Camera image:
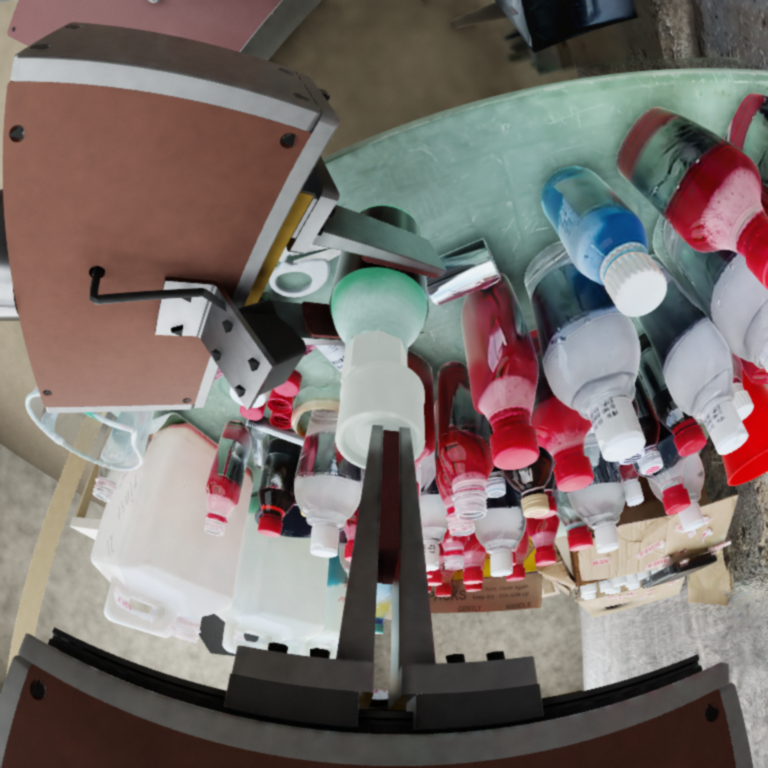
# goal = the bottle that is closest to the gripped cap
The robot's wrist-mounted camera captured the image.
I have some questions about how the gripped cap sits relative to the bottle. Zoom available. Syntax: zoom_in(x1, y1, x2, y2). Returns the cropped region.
zoom_in(280, 300, 460, 480)
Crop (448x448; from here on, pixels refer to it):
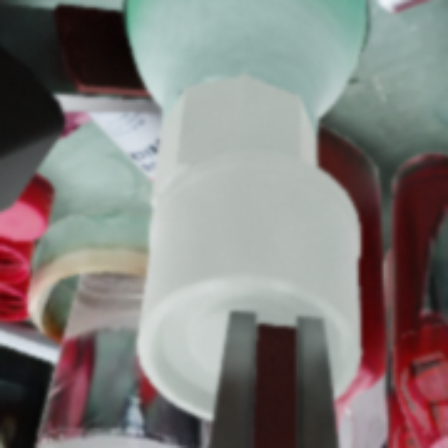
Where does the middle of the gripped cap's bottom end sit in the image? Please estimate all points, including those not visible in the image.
(255, 230)
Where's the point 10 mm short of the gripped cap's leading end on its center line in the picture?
(253, 275)
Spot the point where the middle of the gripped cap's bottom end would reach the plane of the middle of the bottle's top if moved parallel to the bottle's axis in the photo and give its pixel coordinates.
(256, 203)
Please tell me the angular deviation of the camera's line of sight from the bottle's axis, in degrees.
51
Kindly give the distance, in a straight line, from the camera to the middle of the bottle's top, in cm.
14.9 cm
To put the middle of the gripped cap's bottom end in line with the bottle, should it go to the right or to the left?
left
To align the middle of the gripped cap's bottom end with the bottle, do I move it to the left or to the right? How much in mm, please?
3 mm left
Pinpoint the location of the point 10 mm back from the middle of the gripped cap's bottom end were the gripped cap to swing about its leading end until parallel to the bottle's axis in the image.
(252, 285)
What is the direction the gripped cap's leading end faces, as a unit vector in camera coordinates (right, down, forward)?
[0.03, -0.62, 0.78]
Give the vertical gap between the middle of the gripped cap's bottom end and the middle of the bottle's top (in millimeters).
5
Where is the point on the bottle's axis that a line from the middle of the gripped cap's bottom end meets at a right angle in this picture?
(232, 236)
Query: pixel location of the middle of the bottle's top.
(234, 210)
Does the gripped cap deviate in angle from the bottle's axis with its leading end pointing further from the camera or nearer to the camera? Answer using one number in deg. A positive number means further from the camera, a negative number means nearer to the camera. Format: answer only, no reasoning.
12
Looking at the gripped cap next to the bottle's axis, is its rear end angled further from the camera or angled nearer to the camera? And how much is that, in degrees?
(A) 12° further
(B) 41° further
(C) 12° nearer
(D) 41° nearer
C
